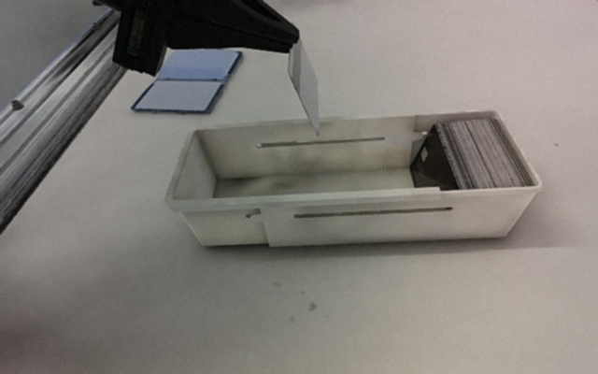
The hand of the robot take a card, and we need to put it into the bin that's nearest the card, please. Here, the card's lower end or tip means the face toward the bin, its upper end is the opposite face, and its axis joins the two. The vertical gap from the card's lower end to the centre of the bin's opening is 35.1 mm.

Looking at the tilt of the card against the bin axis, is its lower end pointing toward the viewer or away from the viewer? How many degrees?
Toward, 2°
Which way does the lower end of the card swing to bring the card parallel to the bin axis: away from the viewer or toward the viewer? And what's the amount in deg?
Away, 2°
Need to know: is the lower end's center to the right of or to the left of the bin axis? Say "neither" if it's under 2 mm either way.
Left
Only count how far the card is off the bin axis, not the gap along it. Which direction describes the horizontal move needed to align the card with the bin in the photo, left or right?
Right
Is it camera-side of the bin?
No.
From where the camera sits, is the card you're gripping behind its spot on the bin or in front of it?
Behind
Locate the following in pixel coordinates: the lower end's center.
(317, 106)
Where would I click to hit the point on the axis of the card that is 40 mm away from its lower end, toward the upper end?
(298, 60)
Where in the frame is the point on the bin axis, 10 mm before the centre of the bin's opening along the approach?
(345, 143)
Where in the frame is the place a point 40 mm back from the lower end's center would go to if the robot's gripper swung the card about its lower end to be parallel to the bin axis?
(314, 58)
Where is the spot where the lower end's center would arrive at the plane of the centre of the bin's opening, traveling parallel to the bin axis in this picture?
(320, 142)
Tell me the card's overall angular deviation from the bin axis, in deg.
17°
